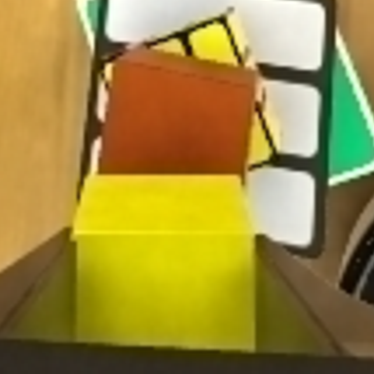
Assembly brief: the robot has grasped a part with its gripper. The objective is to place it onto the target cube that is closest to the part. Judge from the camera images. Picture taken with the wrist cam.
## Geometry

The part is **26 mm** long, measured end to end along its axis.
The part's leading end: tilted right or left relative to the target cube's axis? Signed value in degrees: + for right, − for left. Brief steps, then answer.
Leading end at (164, 258)
20 mm back along its center line: (165, 316)
If it were straight, that would be at (146, 302)
The difference has a component of 18.5 px right
At about 6.96 px/mm, that's 18.5 / 6.96 = 2.7 mm
Its tail end leans asin(2.7 / 20) = 8° that way, so its leading end points left
Final answer: -8

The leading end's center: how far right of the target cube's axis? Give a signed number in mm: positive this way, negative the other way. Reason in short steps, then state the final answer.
Leading end at (164, 258), target cube at (172, 150)
Gap along the axis ≈ 7.7 mm
Pushed straight on, it lands at (170, 244)
Its miss has a component of 2.8 px left
Scale that way ≈ 5.77 px/mm
Offset = 2.8 / 5.77 = 0.5 mm
Final answer: -0.5

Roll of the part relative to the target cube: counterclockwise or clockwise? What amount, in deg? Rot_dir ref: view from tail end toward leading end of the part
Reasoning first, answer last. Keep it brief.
Across its leading end, its midline runs from (86, 258) to (243, 259)
Matched to the target cube, that would run from (87, 243) to (243, 274)
So it's rolled about 10° counterclockwise
Final answer: Counterclockwise, 10°

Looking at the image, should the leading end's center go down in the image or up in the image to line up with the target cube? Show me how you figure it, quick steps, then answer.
Leading end at (164, 258), target cube at (172, 150)
Gap along the axis ≈ 7.7 mm
Pushed straight on, it lands at (170, 244)
Its miss has a component of 94.6 px down in the image
Scale that way ≈ 6.44 px/mm
Offset = 94.6 / 6.44 = 14.7 mm
Final answer: Up

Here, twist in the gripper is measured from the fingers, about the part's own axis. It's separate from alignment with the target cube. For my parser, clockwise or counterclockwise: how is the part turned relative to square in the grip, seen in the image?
counterclockwise

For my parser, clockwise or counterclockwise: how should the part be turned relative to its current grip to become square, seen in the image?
clockwise

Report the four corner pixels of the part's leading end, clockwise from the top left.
(85, 174), (240, 173), (248, 347), (88, 346)

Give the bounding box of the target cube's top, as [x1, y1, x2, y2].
[88, 57, 255, 249]
